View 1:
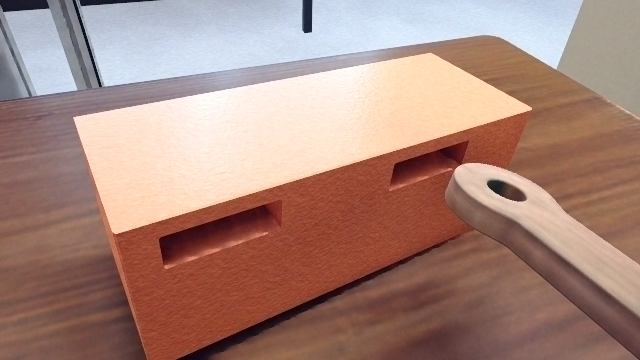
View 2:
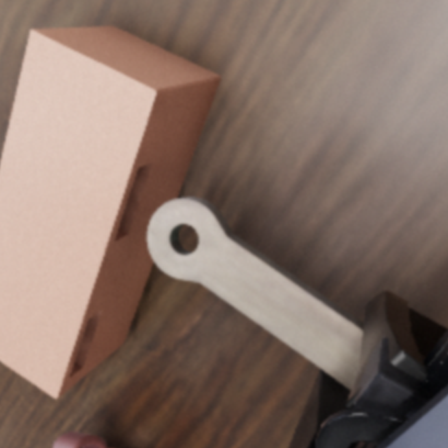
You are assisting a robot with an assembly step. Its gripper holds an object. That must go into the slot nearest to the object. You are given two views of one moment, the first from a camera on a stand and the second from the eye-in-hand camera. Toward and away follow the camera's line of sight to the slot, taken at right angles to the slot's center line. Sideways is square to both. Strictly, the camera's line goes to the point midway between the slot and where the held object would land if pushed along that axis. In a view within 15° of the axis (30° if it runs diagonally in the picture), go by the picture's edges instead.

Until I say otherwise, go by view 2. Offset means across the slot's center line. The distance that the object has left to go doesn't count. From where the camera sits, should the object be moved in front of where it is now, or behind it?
behind
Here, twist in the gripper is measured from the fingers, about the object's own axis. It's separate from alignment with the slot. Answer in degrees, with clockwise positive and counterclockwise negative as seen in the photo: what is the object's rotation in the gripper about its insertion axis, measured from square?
+12°
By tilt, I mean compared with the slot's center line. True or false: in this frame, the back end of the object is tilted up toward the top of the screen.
False
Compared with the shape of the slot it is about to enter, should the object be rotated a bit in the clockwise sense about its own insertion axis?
No
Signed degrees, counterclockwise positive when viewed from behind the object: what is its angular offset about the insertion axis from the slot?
-11
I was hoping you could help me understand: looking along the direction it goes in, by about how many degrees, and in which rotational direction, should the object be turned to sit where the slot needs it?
11° counterclockwise
